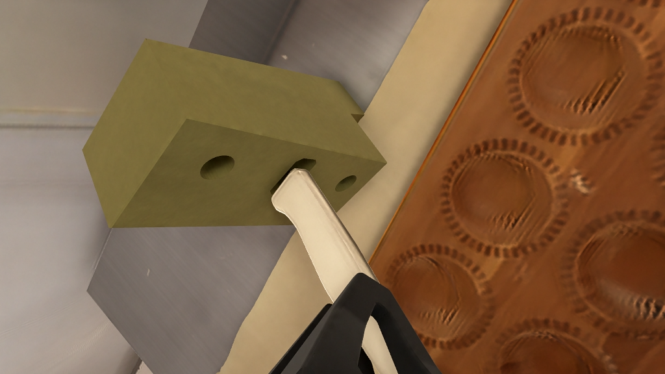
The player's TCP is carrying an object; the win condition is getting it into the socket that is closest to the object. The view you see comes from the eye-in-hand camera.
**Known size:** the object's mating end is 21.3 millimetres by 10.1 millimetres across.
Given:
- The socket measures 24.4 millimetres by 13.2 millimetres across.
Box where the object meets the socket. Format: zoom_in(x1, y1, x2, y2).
zoom_in(210, 60, 420, 270)
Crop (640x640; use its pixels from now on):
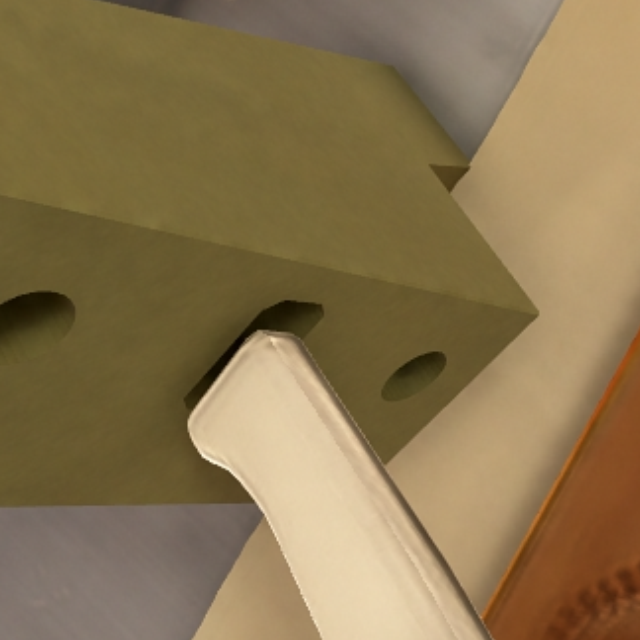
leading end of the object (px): [237, 374]
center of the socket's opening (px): [254, 357]
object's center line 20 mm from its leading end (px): [298, 478]
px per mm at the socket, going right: 6.9
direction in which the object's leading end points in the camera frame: [-0.47, -0.71, 0.52]
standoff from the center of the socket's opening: 2.0 mm
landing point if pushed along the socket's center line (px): [231, 363]

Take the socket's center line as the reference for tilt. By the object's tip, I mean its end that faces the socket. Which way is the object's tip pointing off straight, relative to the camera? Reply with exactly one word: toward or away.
away

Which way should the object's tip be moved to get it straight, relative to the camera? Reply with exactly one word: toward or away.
toward

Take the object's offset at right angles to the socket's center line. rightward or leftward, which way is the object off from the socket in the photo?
leftward

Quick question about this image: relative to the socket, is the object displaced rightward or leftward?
It's displaced leftward.

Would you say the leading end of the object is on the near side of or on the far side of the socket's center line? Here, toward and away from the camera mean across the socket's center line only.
near side

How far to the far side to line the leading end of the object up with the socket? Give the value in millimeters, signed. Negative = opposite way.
+1.9

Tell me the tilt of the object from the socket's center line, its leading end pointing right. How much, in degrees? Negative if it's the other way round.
0

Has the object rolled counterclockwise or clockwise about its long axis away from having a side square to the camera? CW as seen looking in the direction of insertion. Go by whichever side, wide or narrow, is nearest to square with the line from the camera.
counterclockwise

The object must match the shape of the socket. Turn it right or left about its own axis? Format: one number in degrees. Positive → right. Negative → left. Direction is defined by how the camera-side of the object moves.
+3

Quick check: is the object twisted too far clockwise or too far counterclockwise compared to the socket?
counterclockwise
